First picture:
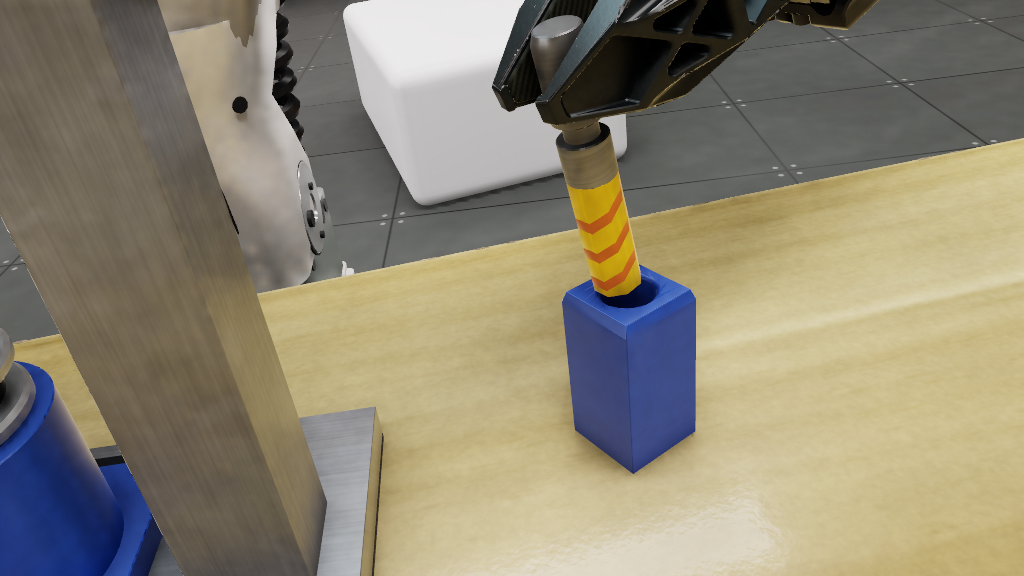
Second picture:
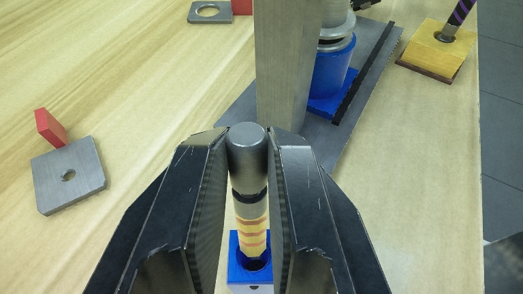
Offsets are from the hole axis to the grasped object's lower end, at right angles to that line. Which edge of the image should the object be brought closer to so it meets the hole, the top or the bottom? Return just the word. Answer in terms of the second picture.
bottom
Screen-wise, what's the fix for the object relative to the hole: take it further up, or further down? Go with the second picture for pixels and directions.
Take it further down on the screen.
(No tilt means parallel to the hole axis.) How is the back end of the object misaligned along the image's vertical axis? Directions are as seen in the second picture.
Tilted up
